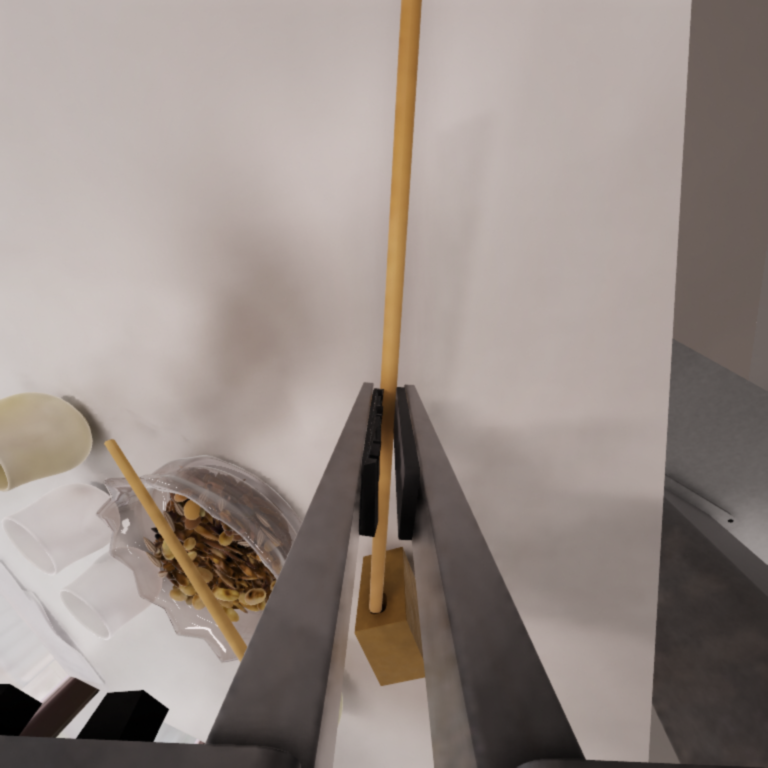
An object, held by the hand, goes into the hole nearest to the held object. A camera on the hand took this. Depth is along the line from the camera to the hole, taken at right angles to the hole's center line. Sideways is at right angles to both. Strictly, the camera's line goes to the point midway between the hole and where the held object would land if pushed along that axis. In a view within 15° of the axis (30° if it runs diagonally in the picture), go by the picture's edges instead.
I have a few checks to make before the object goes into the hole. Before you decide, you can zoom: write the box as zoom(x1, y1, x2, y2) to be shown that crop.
zoom(320, 580, 420, 680)
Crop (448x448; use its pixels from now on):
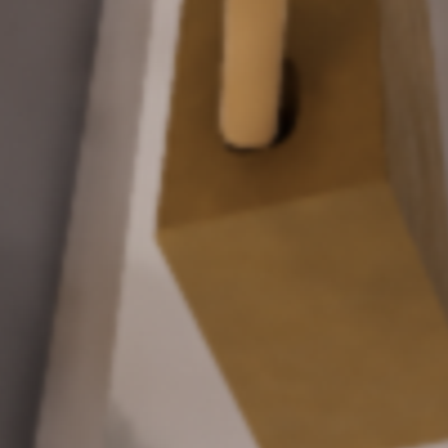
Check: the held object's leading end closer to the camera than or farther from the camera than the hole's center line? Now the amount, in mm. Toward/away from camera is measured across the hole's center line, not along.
2 mm closer
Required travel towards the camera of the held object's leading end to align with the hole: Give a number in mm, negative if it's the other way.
-2
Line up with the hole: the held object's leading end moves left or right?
right
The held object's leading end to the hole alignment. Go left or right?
right
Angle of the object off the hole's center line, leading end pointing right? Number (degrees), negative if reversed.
-16
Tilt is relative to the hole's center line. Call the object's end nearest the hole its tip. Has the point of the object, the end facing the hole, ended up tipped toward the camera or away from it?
Away from it
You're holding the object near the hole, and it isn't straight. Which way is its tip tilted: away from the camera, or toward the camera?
away
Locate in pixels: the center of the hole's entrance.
(260, 104)
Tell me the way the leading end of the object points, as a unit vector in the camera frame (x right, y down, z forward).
[-0.05, 0.94, 0.34]
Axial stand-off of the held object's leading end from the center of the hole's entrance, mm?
2 mm
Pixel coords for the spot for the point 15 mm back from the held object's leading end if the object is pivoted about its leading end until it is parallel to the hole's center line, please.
(207, 27)
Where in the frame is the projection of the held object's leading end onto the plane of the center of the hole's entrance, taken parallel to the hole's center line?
(254, 129)
